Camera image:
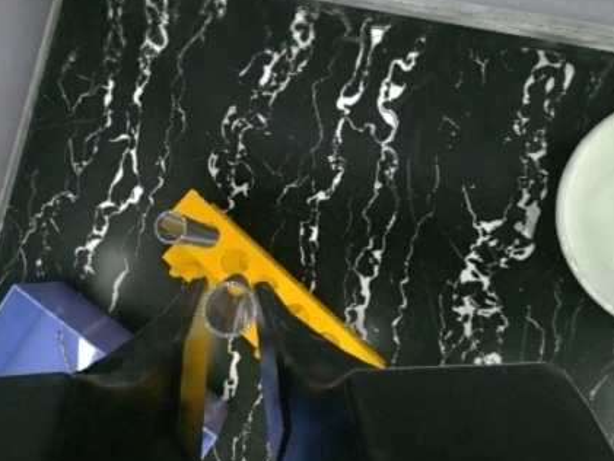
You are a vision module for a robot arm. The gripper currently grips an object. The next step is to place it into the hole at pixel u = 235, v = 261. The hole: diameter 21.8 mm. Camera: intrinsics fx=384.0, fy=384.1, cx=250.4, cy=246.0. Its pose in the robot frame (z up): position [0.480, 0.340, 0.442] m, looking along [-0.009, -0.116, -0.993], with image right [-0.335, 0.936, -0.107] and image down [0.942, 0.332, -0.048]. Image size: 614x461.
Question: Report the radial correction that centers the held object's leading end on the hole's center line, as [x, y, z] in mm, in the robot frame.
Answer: [-16.2, -8.0, 0.0]
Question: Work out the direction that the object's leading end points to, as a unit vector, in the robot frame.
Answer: [0.05, -0.12, -0.99]
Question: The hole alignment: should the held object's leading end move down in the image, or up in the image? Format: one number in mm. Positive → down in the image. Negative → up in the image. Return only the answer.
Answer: -18
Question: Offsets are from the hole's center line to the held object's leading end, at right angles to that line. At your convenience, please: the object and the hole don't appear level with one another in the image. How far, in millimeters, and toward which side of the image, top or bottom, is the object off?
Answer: Toward the bottom, 18 mm
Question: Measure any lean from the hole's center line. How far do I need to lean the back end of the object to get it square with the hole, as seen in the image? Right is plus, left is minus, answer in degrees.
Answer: -7°
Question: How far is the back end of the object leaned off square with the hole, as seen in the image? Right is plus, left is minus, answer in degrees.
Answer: 7°
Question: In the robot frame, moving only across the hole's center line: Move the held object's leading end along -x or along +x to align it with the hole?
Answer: -x
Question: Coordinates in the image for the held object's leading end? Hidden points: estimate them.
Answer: (237, 284)
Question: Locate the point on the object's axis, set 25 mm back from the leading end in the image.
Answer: (236, 286)
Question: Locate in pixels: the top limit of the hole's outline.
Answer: (235, 247)
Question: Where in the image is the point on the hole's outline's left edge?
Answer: (221, 261)
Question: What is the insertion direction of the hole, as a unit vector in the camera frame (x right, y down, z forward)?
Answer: [0.11, 0.05, 0.99]
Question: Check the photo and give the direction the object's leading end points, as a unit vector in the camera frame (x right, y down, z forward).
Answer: [-0.02, 0.05, 1.00]
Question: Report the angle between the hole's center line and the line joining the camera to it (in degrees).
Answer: 8
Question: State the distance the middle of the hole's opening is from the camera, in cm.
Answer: 30.6 cm
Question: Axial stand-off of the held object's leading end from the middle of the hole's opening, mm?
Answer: Unclear when looking along the axis: about 0 to 8 mm. A look from the side would settle it.
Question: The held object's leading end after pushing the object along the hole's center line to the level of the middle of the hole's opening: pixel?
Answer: (237, 284)
